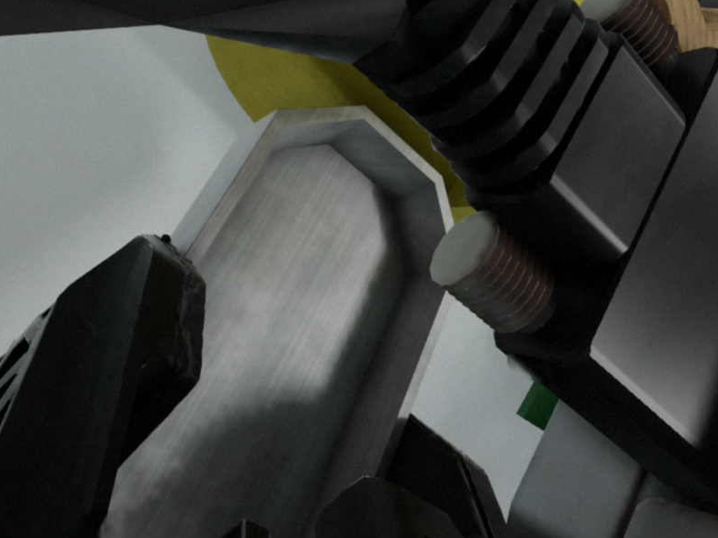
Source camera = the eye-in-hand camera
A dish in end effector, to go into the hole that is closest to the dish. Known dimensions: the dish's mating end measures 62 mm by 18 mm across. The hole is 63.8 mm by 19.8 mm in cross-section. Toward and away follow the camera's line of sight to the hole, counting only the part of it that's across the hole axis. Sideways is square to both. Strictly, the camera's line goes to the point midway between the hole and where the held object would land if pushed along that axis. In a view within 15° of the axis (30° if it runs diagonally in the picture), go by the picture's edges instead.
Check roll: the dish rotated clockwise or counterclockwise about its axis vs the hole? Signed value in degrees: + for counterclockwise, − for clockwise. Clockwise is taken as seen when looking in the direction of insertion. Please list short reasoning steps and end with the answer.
Across its leading end, its midline runs from [339, 111] to [424, 187]
Matched to the hole, that would run from [345, 109] to [418, 188]
So it's rolled about 8° counterclockwise
Answer: 8
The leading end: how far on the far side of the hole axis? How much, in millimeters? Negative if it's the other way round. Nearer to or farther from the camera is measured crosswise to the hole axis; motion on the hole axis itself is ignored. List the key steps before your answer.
Leading end at [383, 151], hole at [396, 130]
Gap along the axis ≈ 5.8 mm
Pushed straight in, it lands at [393, 134]
Its miss has a component of 5.0 px to the far side
Scale that way ≈ 1.93 px/mm
Offset = 5.0 / 1.93 = 2.6 mm
Answer: 2.6
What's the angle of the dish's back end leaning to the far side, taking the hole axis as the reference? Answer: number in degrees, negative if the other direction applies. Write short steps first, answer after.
Leading end at [383, 151]
50 mm back along its center line: [298, 318]
If it were straight, that would be at [280, 316]
The difference has a component of 5.7 px to the near side
At about 1.06 px/mm, that's 5.7 / 1.06 = 5.4 mm
Its back end leans asin(5.4 / 50) = 6° that way, so its leading end points to the far side
Answer: -6
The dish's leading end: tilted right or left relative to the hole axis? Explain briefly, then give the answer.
Leading end at [383, 151]
50 mm back along its center line: [298, 318]
If it were straight, that would be at [280, 316]
The difference has a component of 16.5 px right
At about 4.51 px/mm, that's 16.5 / 4.51 = 3.7 mm
Its back end leans asin(3.7 / 50) = 4° that way, so its leading end points left
Answer: Left
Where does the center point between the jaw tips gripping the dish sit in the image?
[285, 337]
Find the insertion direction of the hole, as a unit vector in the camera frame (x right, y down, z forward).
[0.43, -0.78, 0.46]
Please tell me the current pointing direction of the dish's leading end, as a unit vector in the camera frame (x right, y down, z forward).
[0.33, -0.77, 0.54]
